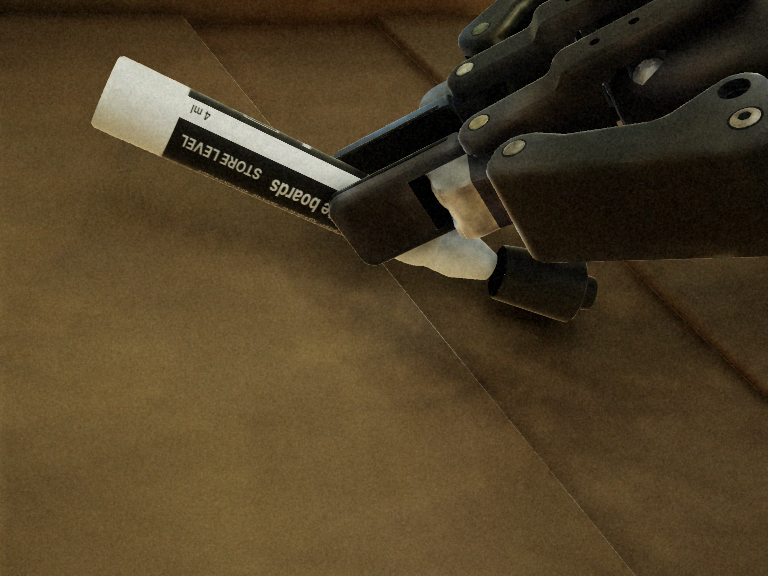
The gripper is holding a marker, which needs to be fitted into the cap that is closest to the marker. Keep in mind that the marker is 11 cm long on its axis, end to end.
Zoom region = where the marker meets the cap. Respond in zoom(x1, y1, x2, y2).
zoom(400, 190, 530, 320)
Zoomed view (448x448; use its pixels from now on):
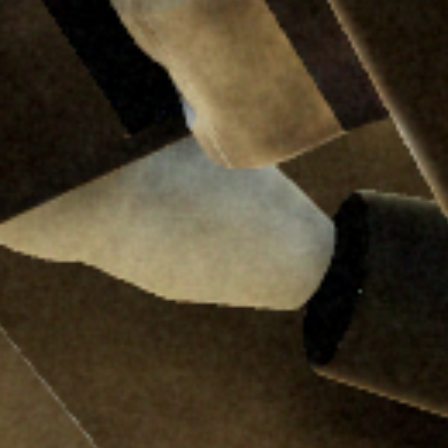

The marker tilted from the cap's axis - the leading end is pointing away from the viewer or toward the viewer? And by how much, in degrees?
away, 9°

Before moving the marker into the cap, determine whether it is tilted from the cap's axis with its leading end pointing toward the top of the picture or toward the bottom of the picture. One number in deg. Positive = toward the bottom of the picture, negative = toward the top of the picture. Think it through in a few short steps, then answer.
Leading end at (307, 264)
10 mm back along its center line: (202, 216)
If it were straight, that would be at (189, 236)
The difference has a component of 22.3 px toward the top of the picture
At about 12.53 px/mm, that's 22.3 / 12.53 = 1.8 mm
Its back end leans asin(1.8 / 10) = 10° that way, so its leading end points toward the bottom of the picture
Final answer: 10

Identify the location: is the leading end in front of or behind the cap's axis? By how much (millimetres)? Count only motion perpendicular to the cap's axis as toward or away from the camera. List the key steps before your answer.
Leading end at (307, 264), cap at (338, 281)
Gap along the axis ≈ 2.7 mm
Pushed straight in, it lands at (339, 271)
Its miss has a component of 1.8 px away from the viewer
Scale that way ≈ 3.46 px/mm
Offset = 1.8 / 3.46 = 0.5 mm
Final answer: behind, 0.5 mm

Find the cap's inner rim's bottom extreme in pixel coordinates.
(317, 370)

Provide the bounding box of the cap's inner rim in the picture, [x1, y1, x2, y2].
[306, 193, 372, 369]

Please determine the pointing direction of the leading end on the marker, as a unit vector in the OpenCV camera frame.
[0.87, 0.38, 0.31]

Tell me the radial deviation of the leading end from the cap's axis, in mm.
0.9 mm
